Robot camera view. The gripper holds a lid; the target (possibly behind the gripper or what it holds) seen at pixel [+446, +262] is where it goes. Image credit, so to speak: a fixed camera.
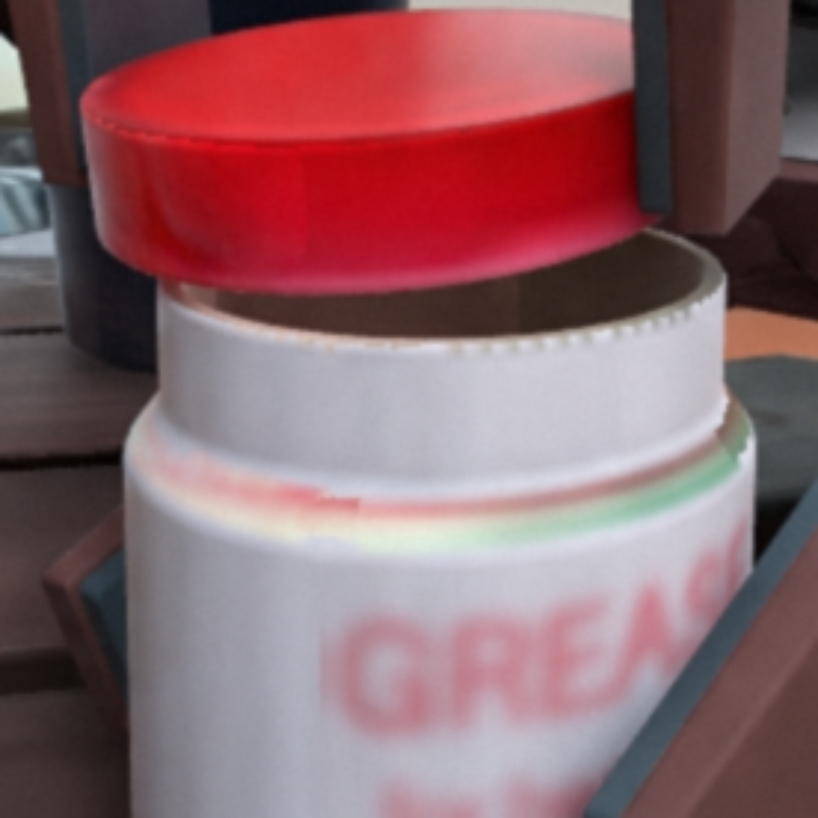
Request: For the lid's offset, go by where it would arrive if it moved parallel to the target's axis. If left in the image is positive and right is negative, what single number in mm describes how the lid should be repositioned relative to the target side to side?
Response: -4.2 mm

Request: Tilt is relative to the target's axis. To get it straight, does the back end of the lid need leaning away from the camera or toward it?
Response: Away from the camera

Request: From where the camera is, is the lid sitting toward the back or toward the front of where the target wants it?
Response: back

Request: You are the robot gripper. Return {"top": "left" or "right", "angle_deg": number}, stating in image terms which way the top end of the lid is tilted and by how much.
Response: {"top": "left", "angle_deg": 5}

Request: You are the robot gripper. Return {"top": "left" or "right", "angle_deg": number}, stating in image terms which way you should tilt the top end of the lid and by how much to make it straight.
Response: {"top": "right", "angle_deg": 5}

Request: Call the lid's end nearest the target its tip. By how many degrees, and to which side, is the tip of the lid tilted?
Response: 5° to the right
